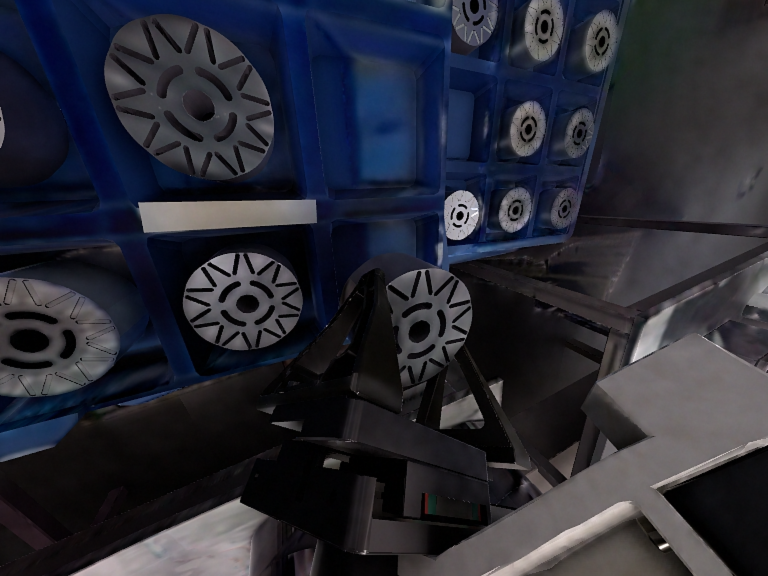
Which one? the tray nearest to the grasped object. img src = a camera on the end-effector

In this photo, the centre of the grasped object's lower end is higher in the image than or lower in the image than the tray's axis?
lower
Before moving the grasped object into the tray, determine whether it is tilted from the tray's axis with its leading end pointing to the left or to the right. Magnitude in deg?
left, 0.1 degrees
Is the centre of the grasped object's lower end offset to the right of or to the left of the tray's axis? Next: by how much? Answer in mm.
left, 22 mm
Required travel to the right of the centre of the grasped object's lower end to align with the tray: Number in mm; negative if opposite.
22
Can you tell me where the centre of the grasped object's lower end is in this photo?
[390, 304]
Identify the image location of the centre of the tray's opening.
[391, 276]
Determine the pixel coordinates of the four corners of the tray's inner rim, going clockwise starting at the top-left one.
[328, 219], [439, 210], [436, 317], [343, 341]
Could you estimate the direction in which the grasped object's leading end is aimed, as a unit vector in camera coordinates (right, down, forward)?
[-0.39, -0.33, 0.86]
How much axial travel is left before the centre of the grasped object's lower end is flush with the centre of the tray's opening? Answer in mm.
49 mm
